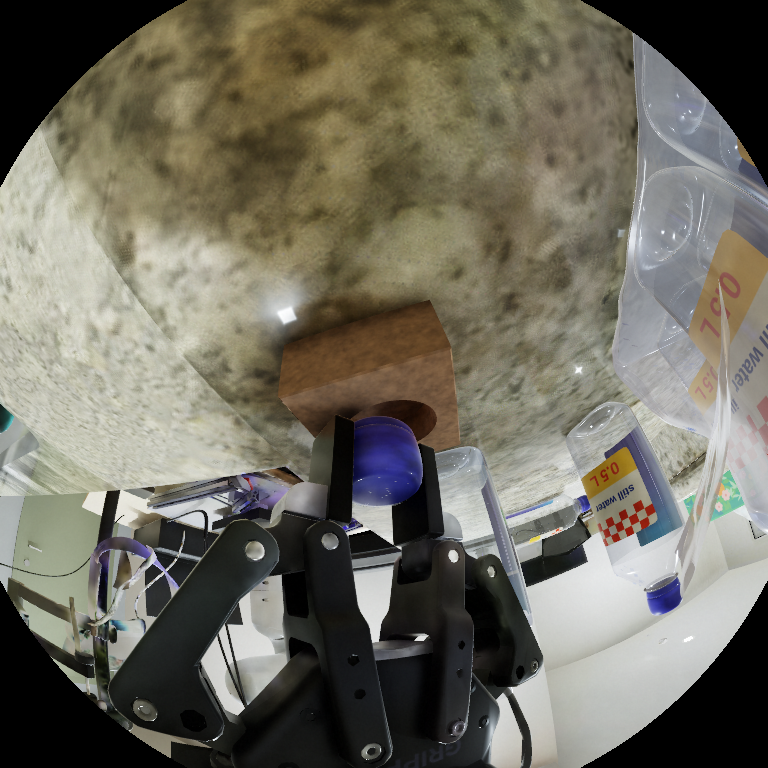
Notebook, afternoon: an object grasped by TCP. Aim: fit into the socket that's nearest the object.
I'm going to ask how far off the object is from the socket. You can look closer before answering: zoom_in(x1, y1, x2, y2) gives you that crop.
zoom_in(270, 320, 460, 510)
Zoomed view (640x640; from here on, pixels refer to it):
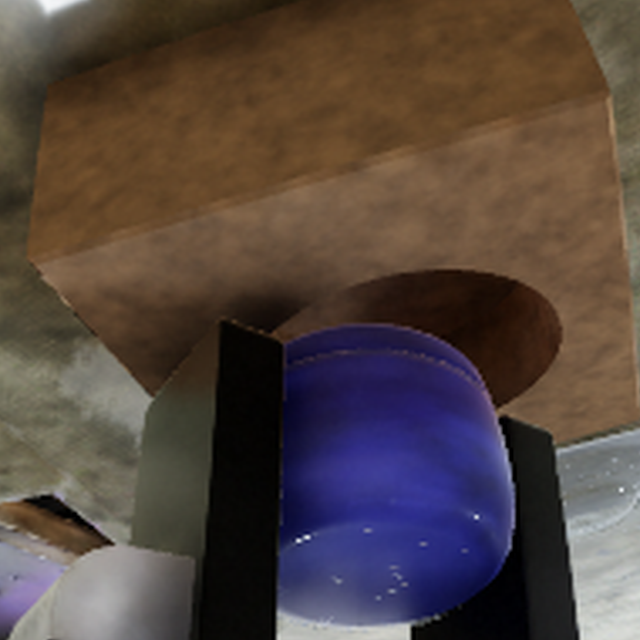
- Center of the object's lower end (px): (358, 403)
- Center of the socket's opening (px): (410, 363)
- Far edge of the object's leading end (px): (372, 473)
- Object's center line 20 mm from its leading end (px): (371, 553)
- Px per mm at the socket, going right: 8.5
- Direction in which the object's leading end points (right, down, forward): [-0.08, -0.65, 0.76]
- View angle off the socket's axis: 58.6°
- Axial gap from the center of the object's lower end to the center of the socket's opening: 4.3 mm
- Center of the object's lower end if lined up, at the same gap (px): (416, 394)
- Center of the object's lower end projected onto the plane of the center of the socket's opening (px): (353, 371)
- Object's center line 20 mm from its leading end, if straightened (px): (383, 564)

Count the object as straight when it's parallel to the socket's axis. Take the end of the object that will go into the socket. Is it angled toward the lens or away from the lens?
Away from the lens

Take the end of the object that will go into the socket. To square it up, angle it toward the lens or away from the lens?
Toward the lens

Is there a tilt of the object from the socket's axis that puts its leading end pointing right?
Yes

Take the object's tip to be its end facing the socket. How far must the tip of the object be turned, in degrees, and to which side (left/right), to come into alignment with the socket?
2.7 degrees, left
